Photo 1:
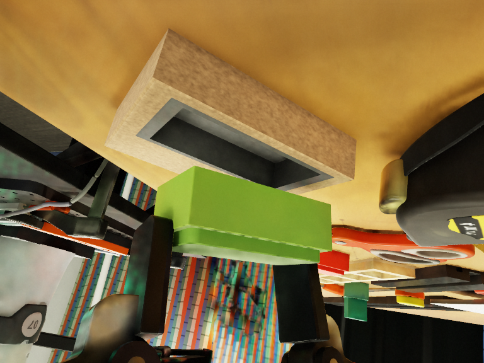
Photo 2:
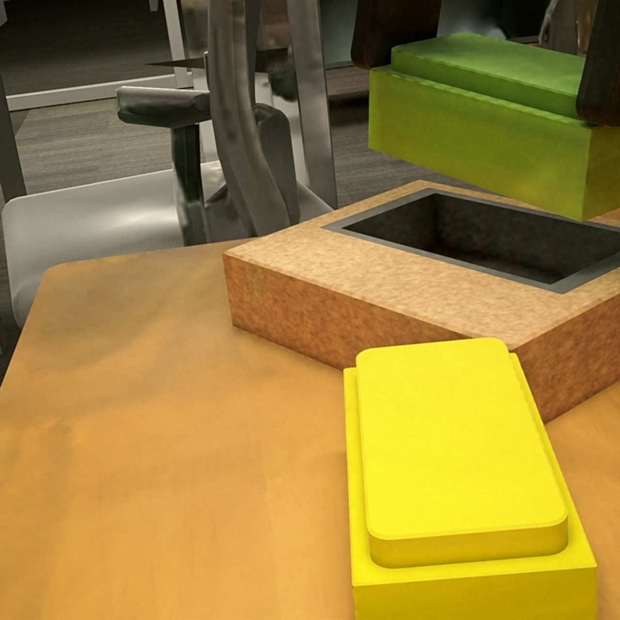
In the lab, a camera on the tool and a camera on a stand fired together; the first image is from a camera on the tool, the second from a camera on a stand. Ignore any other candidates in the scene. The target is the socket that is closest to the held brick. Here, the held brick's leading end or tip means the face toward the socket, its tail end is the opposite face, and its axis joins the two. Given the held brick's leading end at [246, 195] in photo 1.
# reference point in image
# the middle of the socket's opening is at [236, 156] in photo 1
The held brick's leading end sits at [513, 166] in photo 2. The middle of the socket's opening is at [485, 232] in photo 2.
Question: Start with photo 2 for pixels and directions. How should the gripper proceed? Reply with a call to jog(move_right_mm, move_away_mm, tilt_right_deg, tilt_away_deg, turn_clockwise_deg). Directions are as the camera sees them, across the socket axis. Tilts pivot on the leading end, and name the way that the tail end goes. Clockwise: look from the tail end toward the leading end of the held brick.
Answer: jog(-7.0, 1.6, -6, 3, -1)
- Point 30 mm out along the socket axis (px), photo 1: [222, 225]
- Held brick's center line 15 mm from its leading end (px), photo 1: [244, 232]
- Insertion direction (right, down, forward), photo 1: [0.17, -0.92, 0.36]
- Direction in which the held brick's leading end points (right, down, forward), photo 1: [0.06, -0.94, 0.33]
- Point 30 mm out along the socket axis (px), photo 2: [479, 107]
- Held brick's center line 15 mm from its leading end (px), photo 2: [517, 102]
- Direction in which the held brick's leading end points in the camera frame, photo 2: [0.01, 0.90, 0.44]
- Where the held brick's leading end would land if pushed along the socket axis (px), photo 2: [515, 233]
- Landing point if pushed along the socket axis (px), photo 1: [253, 160]
